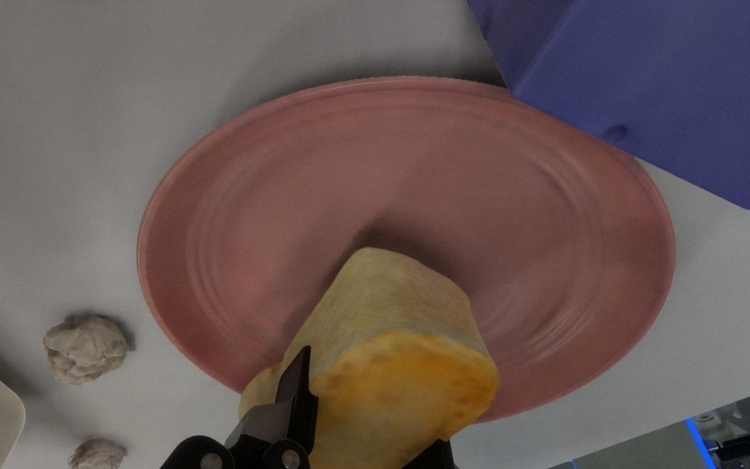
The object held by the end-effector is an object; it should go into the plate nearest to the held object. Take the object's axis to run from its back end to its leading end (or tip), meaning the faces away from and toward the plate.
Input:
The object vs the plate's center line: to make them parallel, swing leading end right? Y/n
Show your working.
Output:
Leading end at (348, 362)
30 mm back along its center line: (350, 428)
If it were straight, that would be at (342, 437)
The difference has a component of 7.5 px right
At about 2.88 px/mm, that's 7.5 / 2.88 = 2.6 mm
Its back end leans asin(2.6 / 30) = 5° that way, so its leading end points left
Final answer: yes
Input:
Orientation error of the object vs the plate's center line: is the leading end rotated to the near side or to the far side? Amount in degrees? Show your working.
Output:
Leading end at (348, 362)
30 mm back along its center line: (350, 428)
If it were straight, that would be at (342, 437)
The difference has a component of 6.7 px to the near side
At about 1.2 px/mm, that's 6.7 / 1.2 = 5.6 mm
Its back end leans asin(5.6 / 30) = 11° that way, so its leading end points to the far side
Final answer: 11° to the far side
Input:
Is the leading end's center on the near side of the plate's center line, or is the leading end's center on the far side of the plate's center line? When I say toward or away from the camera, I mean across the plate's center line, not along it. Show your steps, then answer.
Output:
Leading end at (348, 362), plate at (393, 327)
Gap along the axis ≈ 11.2 mm
Pushed straight in, it lands at (350, 338)
Its miss has a component of 13.6 px to the far side
Scale that way ≈ 1.42 px/mm
Offset = 13.6 / 1.42 = 9.6 mm
Final answer: far side
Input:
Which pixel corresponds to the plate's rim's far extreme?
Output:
(383, 428)
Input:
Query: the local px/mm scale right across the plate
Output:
2.5
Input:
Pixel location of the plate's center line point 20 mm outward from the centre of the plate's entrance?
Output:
(393, 371)
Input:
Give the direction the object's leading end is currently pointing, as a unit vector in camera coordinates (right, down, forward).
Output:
[-0.04, -0.56, 0.82]
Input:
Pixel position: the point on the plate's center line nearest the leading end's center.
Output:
(393, 350)
